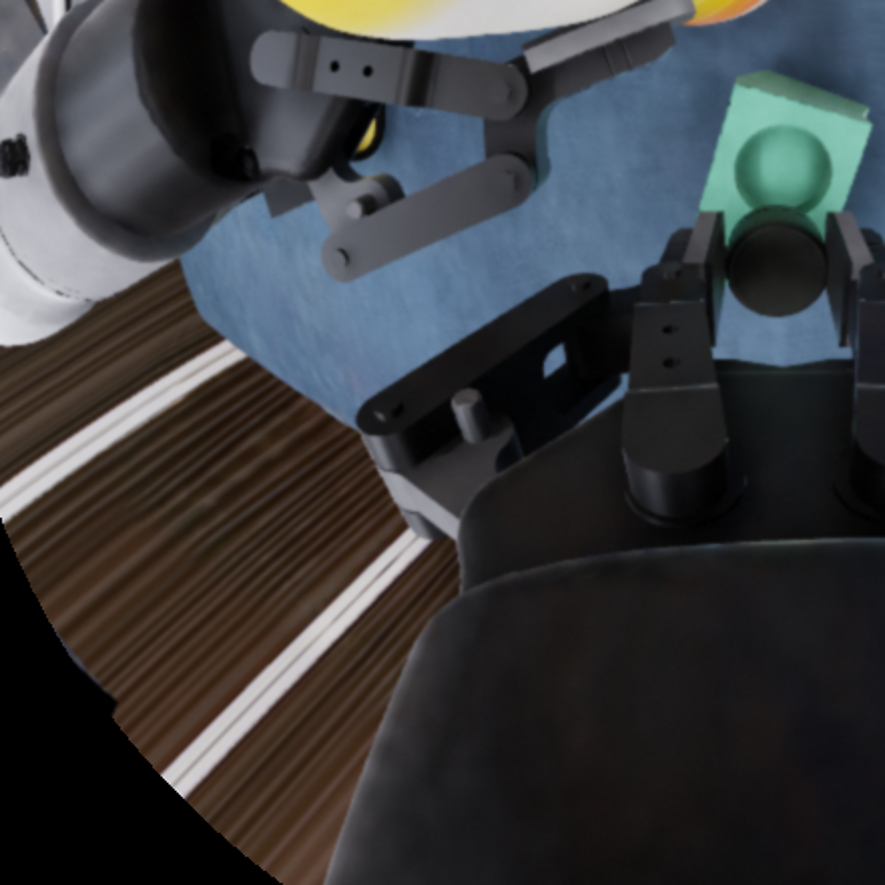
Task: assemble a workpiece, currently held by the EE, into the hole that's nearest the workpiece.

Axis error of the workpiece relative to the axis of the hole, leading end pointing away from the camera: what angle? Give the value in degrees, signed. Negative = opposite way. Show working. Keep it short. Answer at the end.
If it were straight, the workpiece would be seen about 23° from end-on
It's seen about 23° from end-on
Its rear end leans 23 - 23 = 0°
=> 0

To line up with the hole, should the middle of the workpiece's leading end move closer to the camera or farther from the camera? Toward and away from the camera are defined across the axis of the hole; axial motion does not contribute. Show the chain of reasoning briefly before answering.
Leading end at (775, 249), hole at (783, 173)
Gap along the axis ≈ 14.3 mm
Pushed straight in, it lands at (774, 232)
Its miss has a component of 57.9 px farther from the camera
Scale that way ≈ 2.97 px/mm
Offset = 57.9 / 2.97 = 19.5 mm
=> closer

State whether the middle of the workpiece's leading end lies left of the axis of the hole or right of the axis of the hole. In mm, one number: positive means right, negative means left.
-5.1
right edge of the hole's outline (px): (832, 167)
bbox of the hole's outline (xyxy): [734, 124, 832, 219]
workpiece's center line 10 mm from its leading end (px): (777, 263)
